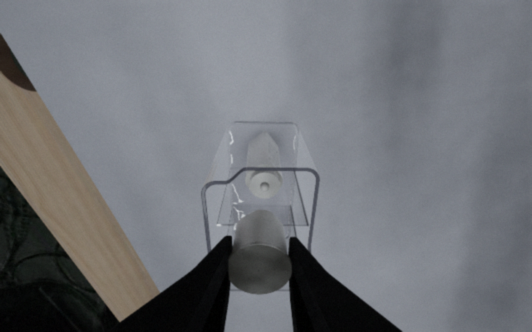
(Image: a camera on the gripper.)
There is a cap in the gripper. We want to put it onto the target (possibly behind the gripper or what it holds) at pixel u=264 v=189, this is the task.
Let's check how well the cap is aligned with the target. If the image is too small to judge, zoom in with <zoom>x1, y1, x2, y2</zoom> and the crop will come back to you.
<zoom>190, 170, 340, 320</zoom>
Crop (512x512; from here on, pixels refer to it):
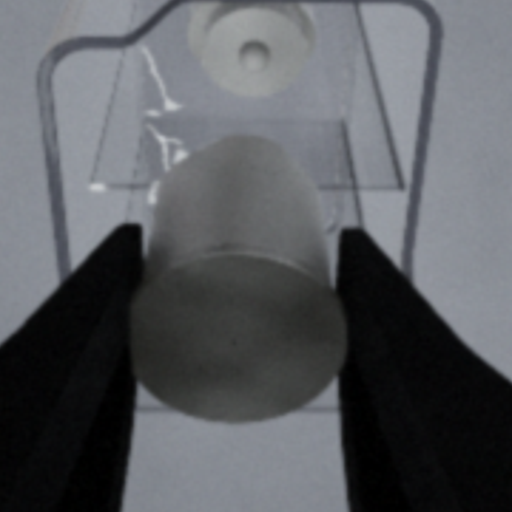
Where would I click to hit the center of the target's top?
[254, 65]
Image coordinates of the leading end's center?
[238, 204]
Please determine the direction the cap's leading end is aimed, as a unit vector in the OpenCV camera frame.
[-0.01, -0.39, 0.92]
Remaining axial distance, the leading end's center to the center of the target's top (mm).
33.1 mm
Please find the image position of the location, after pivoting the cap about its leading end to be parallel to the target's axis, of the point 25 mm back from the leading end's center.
[237, 345]
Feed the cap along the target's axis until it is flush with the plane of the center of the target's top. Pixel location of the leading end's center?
[240, 80]
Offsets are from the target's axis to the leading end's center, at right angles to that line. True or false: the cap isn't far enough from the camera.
False
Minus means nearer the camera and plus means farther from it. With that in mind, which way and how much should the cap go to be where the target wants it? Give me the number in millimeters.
-3.2 mm
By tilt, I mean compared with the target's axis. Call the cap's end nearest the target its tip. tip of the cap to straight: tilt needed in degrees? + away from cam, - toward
-4°
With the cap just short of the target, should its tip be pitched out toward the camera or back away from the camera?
Out toward the camera
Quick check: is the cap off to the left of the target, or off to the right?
It's off to the left.
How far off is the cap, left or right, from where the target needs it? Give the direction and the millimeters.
2.5 mm left
